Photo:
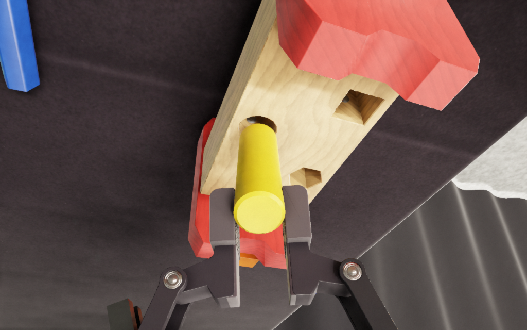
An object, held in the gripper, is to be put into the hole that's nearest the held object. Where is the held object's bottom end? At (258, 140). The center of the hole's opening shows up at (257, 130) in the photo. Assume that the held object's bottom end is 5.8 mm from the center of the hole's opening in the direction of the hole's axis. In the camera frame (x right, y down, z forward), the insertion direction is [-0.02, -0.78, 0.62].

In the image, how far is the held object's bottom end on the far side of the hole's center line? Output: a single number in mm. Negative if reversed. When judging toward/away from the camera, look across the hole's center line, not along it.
-0.1
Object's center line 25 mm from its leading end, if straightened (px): (259, 189)
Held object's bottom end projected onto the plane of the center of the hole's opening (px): (257, 129)
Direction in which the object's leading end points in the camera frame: [-0.02, -0.47, 0.88]
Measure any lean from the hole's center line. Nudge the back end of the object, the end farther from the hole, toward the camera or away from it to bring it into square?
Away from it
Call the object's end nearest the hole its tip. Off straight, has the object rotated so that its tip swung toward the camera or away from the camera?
Away from the camera
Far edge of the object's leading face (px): (258, 156)
